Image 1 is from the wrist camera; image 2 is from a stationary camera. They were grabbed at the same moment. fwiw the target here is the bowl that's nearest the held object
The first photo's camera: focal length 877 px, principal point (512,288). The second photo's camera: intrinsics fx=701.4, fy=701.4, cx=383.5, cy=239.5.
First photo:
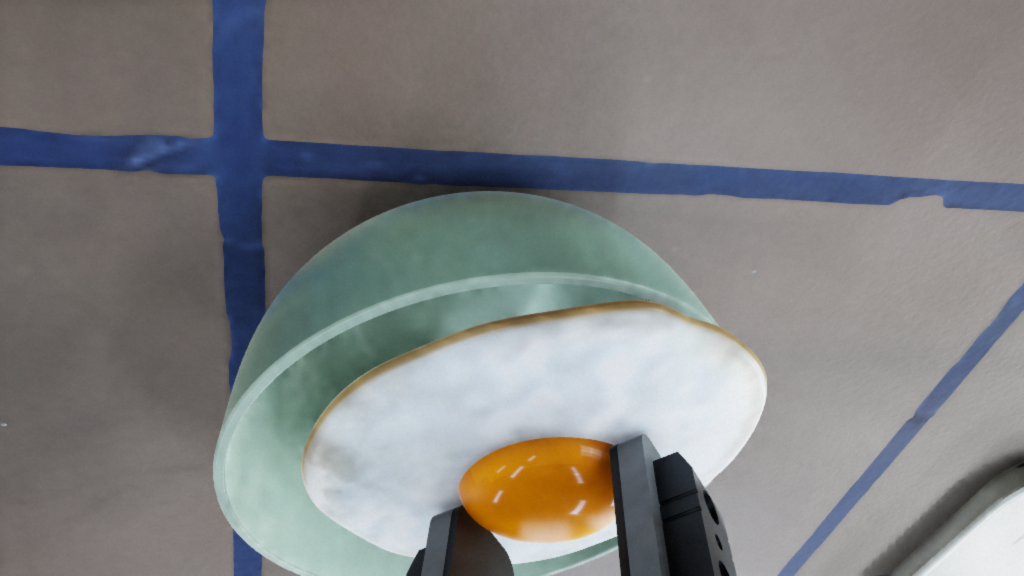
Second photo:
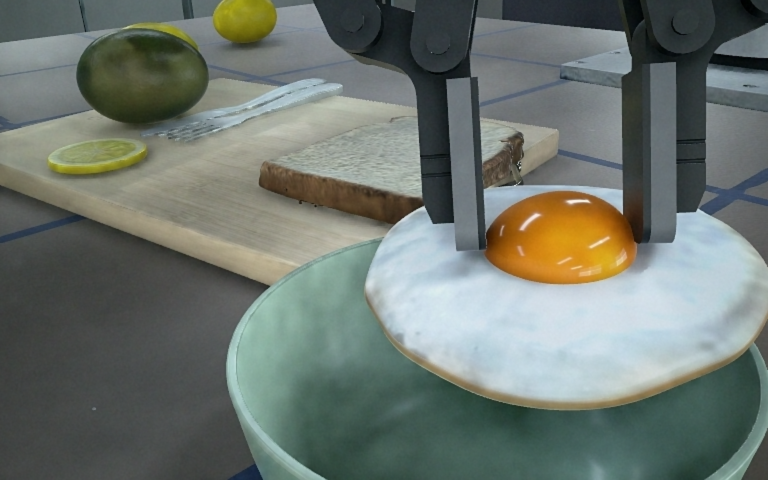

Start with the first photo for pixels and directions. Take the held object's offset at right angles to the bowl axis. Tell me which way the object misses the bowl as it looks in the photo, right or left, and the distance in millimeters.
Right, 11.9 millimeters
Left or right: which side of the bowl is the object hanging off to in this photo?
right
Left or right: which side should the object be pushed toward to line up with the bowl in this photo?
left
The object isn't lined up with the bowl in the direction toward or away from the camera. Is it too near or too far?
Too near
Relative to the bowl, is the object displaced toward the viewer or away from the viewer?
Toward the viewer
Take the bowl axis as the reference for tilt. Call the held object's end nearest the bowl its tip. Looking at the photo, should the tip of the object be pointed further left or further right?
It should be pointed further left.
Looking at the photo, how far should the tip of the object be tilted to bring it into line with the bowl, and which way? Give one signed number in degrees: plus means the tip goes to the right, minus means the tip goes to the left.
-2°
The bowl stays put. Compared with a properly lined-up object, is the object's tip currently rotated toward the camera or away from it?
The tip is rotated 5° toward the camera.
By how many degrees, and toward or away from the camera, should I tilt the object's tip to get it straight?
5 degrees, away from the camera.
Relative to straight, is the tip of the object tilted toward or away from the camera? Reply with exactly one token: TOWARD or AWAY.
TOWARD
